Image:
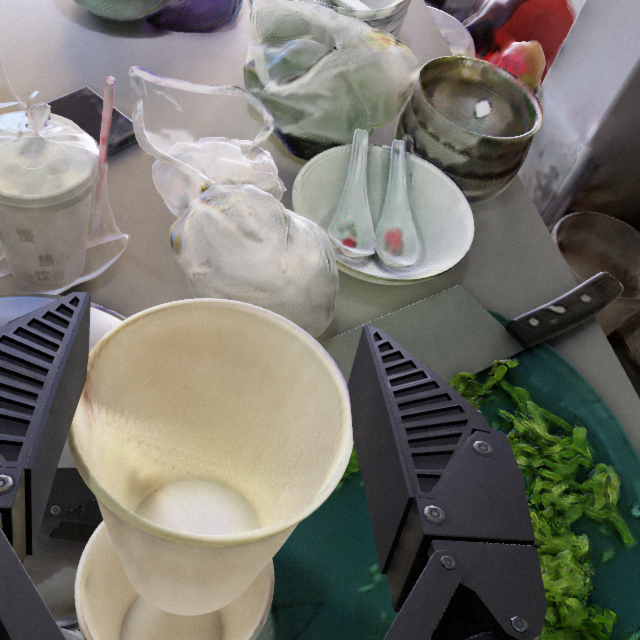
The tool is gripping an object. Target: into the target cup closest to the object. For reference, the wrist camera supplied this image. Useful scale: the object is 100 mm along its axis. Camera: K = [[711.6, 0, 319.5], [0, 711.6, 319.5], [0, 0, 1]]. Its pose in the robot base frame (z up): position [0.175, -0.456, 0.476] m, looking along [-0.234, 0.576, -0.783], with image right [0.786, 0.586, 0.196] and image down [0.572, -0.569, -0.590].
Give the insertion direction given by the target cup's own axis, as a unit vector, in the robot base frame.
[0.00, 0.00, -1.00]
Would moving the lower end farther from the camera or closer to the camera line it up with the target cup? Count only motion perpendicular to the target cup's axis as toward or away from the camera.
Closer
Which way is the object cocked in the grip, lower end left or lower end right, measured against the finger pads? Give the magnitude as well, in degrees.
1° right
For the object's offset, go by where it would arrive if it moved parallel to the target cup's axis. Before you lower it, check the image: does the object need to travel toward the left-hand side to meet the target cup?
Yes
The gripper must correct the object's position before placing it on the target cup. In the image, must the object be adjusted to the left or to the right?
To the left
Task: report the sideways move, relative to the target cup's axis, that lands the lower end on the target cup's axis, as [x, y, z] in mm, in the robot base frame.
[-1.0, -5.9, 0.0]
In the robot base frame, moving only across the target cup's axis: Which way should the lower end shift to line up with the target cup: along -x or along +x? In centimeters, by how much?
0.1 cm -x
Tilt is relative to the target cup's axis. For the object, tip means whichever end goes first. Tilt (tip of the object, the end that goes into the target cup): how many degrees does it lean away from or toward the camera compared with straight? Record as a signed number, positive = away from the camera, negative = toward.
-3°
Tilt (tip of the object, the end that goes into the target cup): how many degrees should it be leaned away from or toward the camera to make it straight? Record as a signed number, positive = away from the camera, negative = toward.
3°
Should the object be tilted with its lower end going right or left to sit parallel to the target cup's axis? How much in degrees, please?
0°
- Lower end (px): (193, 545)
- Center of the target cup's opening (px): (177, 577)
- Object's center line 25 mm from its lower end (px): (197, 518)
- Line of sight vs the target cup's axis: 17°
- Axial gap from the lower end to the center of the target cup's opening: 2.6 cm
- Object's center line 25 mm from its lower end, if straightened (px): (196, 521)
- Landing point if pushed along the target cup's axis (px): (189, 567)
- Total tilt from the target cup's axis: 3°
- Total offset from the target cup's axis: 0.6 cm
